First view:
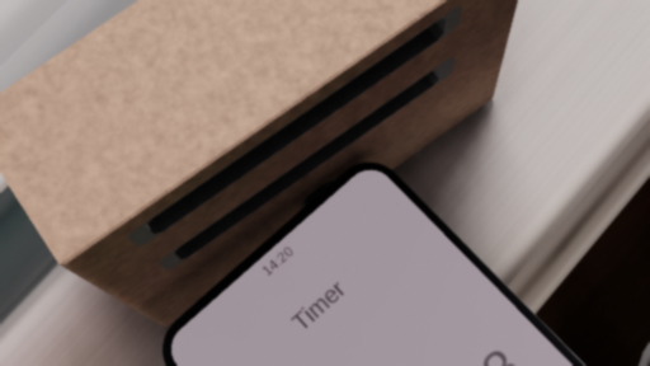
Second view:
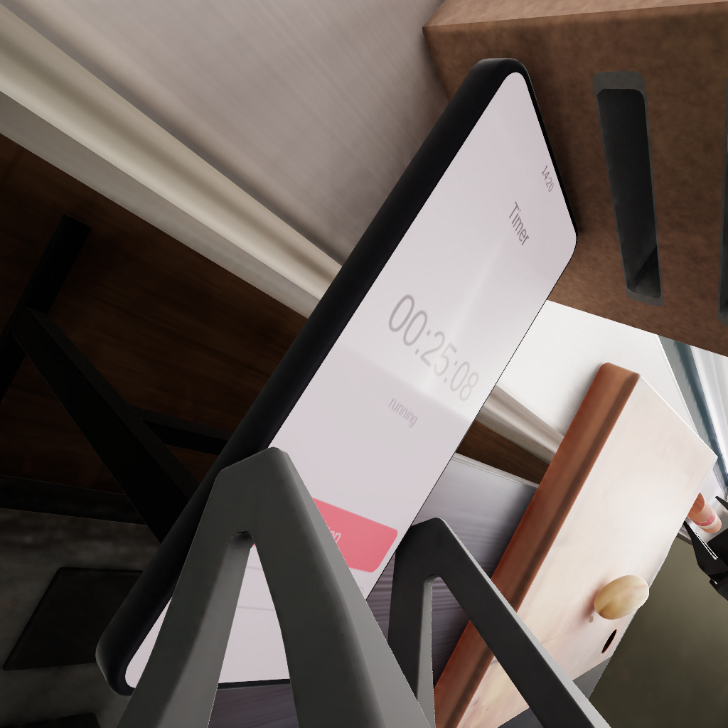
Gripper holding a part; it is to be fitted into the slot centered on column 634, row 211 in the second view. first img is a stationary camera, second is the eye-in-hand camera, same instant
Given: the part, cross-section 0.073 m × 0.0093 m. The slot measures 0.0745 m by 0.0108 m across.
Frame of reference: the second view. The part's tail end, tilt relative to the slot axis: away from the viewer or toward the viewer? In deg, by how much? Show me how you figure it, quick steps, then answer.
If it were straight, the part would be seen about 53° from end-on
It's seen about 57° from end-on
Its tail end leans 57 - 53 = 4° away from the viewer, so its leading end points toward the viewer
Final answer: away, 4°

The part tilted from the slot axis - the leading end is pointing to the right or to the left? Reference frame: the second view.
left

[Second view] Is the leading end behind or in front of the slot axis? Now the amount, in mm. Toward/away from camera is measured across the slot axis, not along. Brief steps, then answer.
The second view: leading end at (543, 157), slot at (634, 211)
The first view: leading end at (262, 247), slot at (310, 163)
Let g be the gap along the axis, d the offset away from the second view's camera, and s the offset to the right in the second view
s ≈ -28.0 mm
In the second view it looks -0.9 mm out along the axis: 0.79 g + 0.61 d + 0.06 s = -0.9
In the first view it looks -21.8 mm across the axis (right is positive): 0.76 d + 0.65 s = -21.8
Solving: g = 4.6 mm, d = -4.7 mm
Final answer: in front, 4.7 mm

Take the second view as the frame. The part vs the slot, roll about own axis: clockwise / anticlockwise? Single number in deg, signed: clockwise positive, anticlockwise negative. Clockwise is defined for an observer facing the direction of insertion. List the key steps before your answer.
Across its leading end, its midline runs from (528, 155) to (558, 159)
Matched to the slot, that would run from (528, 156) to (558, 158)
So it's rolled about 2° clockwise
Final answer: 2

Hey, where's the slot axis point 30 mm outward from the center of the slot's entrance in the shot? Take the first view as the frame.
(387, 266)

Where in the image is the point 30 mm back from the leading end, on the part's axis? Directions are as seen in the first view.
(344, 336)

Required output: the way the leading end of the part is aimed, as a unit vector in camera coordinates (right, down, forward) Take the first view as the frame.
[-0.67, -0.70, 0.26]

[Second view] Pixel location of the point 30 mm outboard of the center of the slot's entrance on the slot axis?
(574, 294)

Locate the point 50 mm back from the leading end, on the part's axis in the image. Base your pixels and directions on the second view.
(447, 312)

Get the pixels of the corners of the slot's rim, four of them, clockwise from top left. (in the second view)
(596, 88), (643, 89), (661, 299), (627, 290)

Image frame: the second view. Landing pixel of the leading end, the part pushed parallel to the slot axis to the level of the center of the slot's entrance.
(553, 144)

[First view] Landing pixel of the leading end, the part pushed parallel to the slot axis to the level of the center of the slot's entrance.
(252, 232)

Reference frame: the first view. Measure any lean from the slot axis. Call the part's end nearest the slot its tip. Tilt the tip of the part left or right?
Right

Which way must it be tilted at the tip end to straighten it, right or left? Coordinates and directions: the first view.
right
